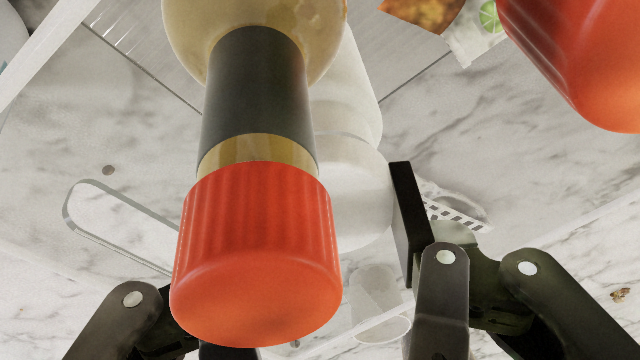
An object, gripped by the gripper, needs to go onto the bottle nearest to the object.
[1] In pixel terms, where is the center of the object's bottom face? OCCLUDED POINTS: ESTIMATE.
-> [323, 185]

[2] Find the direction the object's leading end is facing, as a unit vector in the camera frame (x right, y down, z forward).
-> [-0.05, -0.71, 0.70]

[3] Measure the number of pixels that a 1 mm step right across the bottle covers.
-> 2.8

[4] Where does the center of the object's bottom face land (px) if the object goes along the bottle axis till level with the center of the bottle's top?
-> [321, 172]

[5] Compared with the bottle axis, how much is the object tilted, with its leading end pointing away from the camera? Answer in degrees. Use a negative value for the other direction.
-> -1

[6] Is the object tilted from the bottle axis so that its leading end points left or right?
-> right

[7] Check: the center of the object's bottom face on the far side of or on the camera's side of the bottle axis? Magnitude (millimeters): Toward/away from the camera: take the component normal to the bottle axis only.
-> camera's side, 1.8 mm

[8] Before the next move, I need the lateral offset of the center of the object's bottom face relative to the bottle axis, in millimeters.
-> 2.0 mm
